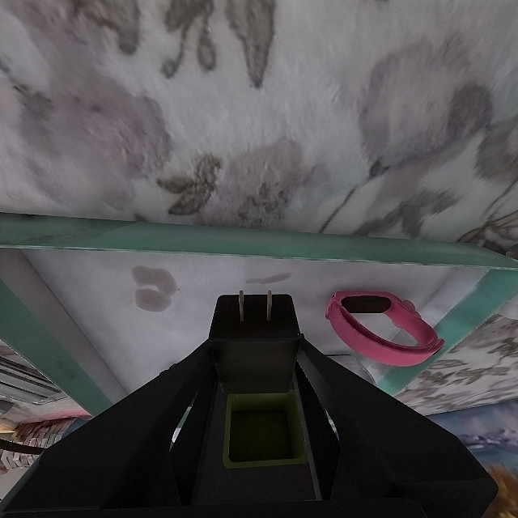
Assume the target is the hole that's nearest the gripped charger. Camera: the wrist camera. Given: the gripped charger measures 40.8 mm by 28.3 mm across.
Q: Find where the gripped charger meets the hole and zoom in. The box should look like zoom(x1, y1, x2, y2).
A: zoom(90, 218, 390, 518)
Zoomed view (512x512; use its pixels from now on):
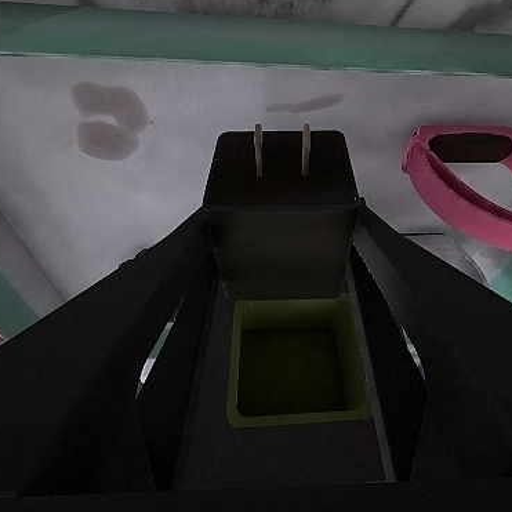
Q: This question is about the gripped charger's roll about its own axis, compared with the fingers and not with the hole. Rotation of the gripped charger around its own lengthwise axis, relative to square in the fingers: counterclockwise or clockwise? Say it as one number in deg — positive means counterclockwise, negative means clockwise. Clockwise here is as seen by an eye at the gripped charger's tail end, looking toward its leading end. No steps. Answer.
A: 0
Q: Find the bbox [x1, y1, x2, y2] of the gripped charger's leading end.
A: [223, 220, 342, 301]
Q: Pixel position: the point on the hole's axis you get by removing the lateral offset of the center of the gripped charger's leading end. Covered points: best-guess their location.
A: (307, 326)
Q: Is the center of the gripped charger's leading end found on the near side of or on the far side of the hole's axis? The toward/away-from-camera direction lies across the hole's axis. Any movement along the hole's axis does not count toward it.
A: Far side
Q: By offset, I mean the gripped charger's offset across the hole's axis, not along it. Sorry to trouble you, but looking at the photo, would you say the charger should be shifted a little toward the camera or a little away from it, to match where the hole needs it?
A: toward
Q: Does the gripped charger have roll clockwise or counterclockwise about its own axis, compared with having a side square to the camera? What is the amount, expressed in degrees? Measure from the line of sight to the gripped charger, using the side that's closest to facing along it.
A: Clockwise, 1 degree
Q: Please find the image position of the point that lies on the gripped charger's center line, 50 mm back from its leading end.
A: (281, 168)
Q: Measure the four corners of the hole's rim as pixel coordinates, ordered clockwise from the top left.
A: (242, 301), (347, 298), (368, 409), (235, 417)
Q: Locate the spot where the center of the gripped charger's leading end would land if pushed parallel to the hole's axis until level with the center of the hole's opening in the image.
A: (278, 283)
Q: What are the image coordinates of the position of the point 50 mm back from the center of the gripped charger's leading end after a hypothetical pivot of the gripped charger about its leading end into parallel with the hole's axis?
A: (298, 171)
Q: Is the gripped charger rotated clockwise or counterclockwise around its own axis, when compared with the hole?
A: Clockwise
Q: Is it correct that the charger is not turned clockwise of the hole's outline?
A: No
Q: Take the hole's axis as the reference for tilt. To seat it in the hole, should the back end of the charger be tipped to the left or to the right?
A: right
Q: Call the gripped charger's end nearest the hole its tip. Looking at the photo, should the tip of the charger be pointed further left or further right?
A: It should be pointed further left.
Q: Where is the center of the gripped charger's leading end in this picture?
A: (283, 256)
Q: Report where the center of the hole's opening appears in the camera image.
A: (299, 350)
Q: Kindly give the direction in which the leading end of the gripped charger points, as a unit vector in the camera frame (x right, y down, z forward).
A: [0.00, 0.84, 0.54]
